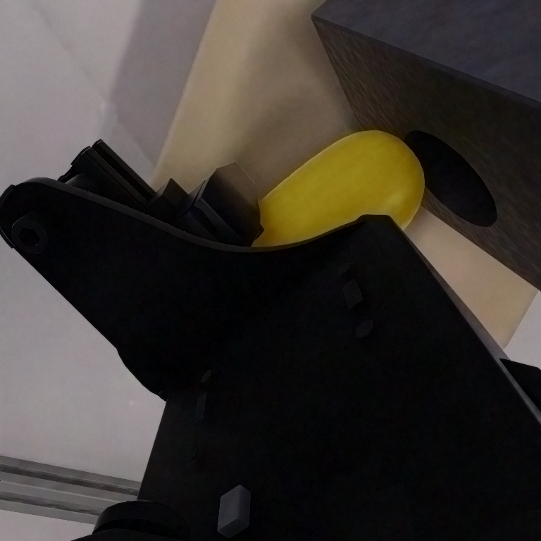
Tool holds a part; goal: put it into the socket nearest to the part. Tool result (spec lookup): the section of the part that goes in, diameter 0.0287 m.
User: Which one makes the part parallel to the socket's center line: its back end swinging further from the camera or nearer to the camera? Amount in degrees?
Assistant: 4° nearer
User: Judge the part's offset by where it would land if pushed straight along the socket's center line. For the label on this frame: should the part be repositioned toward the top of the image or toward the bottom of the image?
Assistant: Bottom
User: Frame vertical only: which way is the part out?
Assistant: Toward the top
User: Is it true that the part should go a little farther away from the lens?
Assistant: No
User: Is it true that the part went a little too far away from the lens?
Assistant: Yes
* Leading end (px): (408, 150)
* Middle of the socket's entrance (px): (447, 180)
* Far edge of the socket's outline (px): (429, 191)
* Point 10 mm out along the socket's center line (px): (416, 206)
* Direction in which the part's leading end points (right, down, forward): [0.74, -0.66, -0.12]
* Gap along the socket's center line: 1.1 mm
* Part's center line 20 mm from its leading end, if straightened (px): (348, 201)
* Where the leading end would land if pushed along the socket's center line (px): (411, 147)
